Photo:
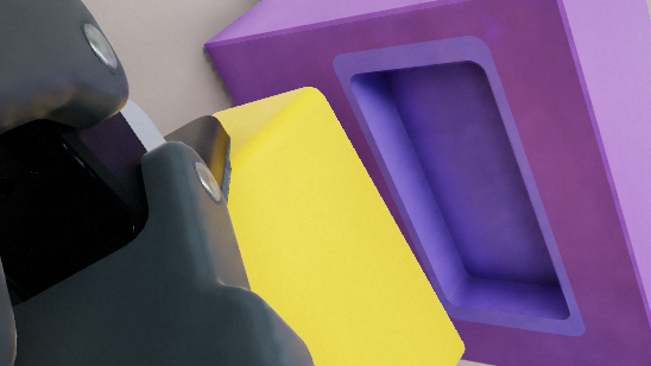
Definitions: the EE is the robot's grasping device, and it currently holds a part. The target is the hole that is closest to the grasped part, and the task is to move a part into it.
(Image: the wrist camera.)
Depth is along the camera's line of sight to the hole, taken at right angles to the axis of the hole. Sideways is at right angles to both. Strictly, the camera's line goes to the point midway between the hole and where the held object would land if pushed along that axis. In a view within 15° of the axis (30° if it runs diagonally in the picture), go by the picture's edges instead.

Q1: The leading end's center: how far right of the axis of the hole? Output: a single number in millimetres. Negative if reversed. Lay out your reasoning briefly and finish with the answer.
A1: Leading end at (341, 234), hole at (462, 201)
Gap along the axis ≈ 22.5 mm
Pushed straight in, it lands at (399, 167)
Its miss has a component of 70.8 px left
Scale that way ≈ 4.79 px/mm
Offset = 70.8 / 4.79 = 14.8 mm
Final answer: -14.8
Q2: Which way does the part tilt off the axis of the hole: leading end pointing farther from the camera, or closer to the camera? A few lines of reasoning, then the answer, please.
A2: Leading end at (341, 234)
20 mm back along its center line: (282, 304)
If it were straight, that would be at (280, 305)
The difference has a component of 1.9 px closer to the camera
At about 2.56 px/mm, that's 1.9 / 2.56 = 0.7 mm
Its back end leans asin(0.7 / 20) = 2° that way, so its leading end points farther from the camera
Final answer: Farther
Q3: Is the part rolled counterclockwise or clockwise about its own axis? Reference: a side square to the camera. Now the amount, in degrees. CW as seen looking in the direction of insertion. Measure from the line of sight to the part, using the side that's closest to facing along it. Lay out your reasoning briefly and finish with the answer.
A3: Across its leading end, its midline runs from (259, 99) to (410, 350)
Square to the camera, that would run from (219, 131) to (463, 338)
So it's rolled about 30° clockwise
Final answer: Clockwise, 30°
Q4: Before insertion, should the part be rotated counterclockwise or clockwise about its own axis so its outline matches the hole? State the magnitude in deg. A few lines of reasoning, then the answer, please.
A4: Across its leading end, its midline runs from (259, 99) to (410, 350)
Matched to the hole, that would run from (272, 96) to (397, 349)
So it's rolled about 6° counterclockwise
Final answer: Clockwise, 6°
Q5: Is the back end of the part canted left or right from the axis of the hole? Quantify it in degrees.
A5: Right, 1°
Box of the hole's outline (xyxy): [345, 58, 573, 321]
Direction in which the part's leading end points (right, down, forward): [0.51, -0.60, 0.61]
